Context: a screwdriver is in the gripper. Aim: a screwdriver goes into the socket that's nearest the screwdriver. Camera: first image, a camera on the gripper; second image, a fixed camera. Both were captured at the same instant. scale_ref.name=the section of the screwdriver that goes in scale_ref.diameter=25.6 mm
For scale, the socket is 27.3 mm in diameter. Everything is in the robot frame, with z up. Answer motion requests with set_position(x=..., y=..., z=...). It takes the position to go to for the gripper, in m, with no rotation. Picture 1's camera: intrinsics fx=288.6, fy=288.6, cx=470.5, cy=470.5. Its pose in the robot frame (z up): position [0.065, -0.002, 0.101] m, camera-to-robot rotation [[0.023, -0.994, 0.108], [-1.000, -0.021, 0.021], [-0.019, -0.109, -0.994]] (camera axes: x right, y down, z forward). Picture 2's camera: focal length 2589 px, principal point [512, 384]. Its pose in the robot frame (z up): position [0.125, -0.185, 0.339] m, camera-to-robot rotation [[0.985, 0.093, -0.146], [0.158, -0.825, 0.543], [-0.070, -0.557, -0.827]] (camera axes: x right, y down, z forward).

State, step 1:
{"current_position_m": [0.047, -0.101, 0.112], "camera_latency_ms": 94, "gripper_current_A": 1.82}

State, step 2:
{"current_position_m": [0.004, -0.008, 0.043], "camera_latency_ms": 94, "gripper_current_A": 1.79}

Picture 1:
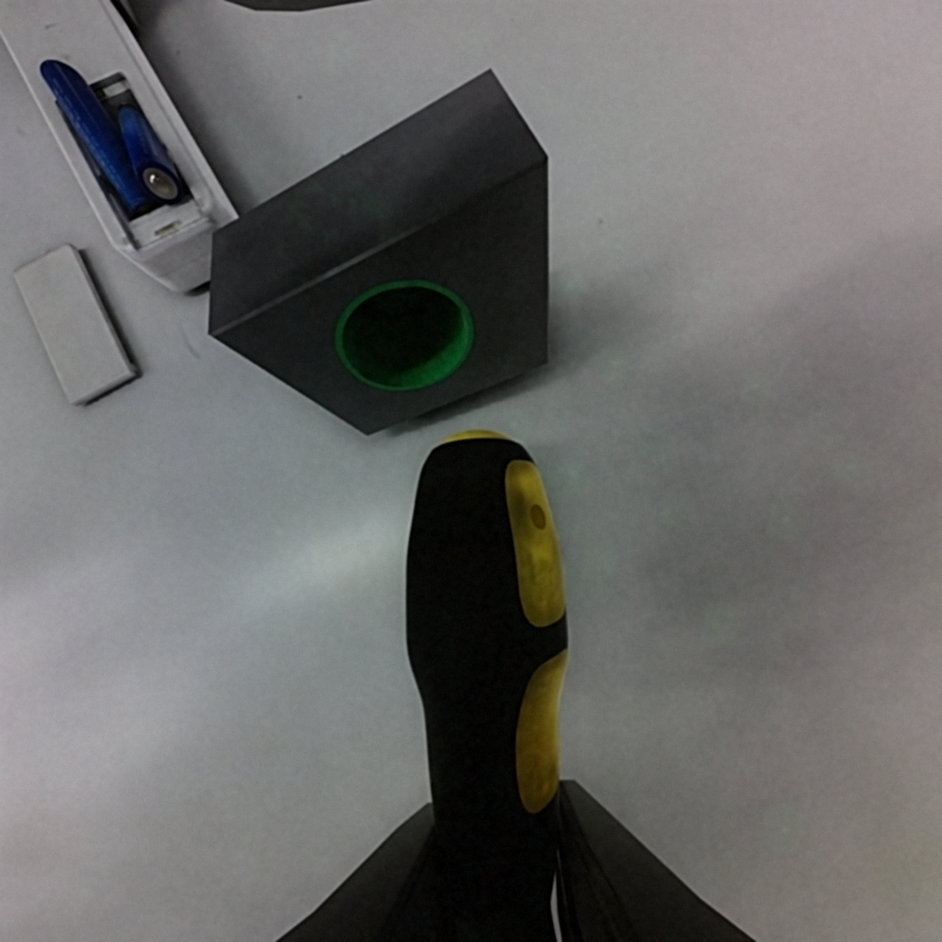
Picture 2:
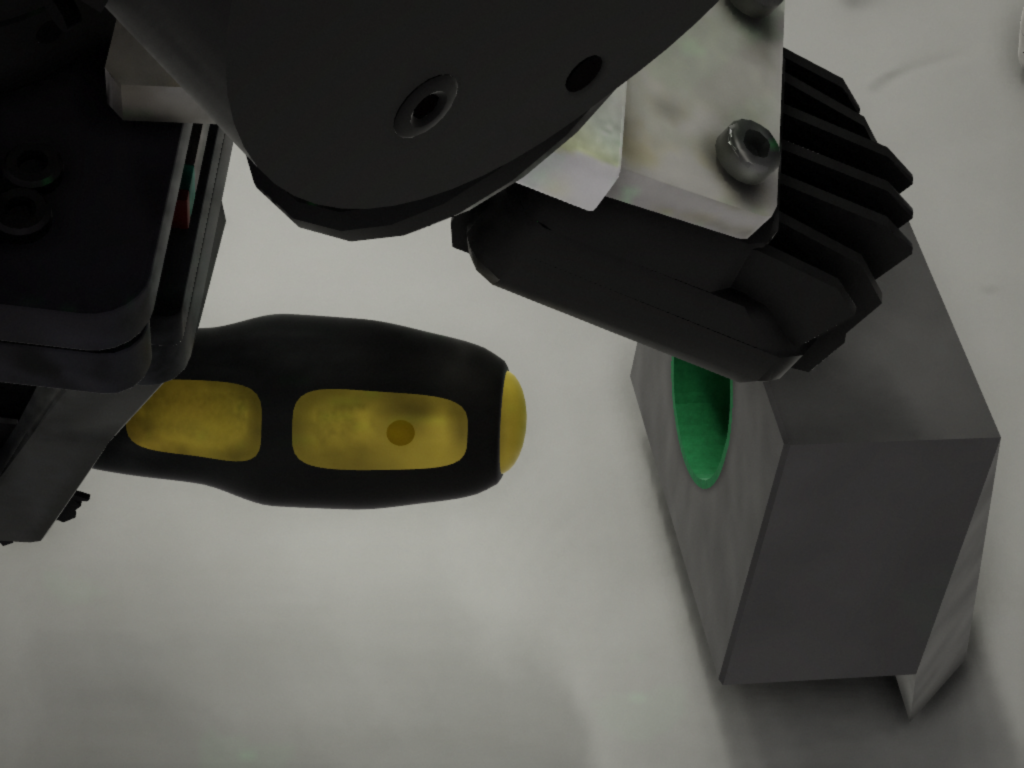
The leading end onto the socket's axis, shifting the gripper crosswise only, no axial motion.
set_position(x=0.001, y=0.000, z=0.040)
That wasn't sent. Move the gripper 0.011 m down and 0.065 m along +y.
set_position(x=0.004, y=0.057, z=0.032)
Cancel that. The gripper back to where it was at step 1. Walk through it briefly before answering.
Now at [0.004, -0.008, 0.043]
Move by [0.043, -0.093, 0.069]
x: 0.004 + 0.043 = 0.047
y: -0.008 - 0.093 = -0.101
z: 0.043 + 0.069 = 0.112
Answer: set_position(x=0.047, y=-0.101, z=0.112)
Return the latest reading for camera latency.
94 ms
